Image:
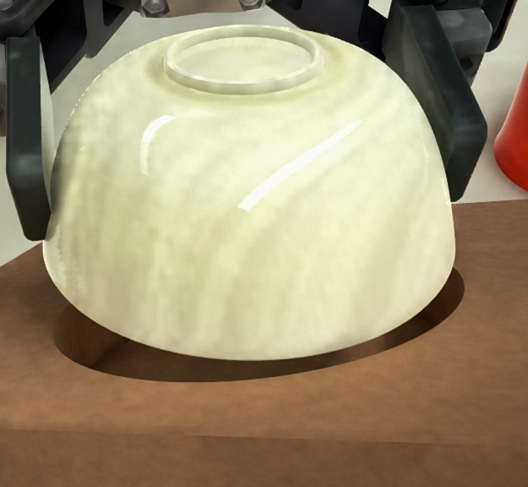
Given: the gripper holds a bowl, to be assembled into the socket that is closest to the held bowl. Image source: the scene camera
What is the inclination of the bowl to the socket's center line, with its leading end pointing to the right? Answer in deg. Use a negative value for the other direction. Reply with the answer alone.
-6

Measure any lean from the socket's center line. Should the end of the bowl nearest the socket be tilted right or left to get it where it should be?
right

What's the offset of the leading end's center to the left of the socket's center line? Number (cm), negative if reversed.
-0.04

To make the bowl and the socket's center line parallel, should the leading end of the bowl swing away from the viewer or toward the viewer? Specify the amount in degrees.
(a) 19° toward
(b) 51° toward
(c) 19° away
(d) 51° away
a

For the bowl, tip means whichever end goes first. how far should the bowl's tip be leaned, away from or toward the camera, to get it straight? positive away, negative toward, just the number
-19°
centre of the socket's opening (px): (252, 296)
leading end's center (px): (244, 228)
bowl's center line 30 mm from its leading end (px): (243, 92)
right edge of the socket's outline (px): (456, 269)
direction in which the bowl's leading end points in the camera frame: [0.05, 0.82, 0.56]
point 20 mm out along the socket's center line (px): (239, 203)
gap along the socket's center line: 1.47 cm
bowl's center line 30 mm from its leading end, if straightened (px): (224, 80)
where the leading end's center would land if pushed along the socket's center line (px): (254, 296)
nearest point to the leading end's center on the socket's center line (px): (242, 228)
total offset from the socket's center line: 0.05 cm
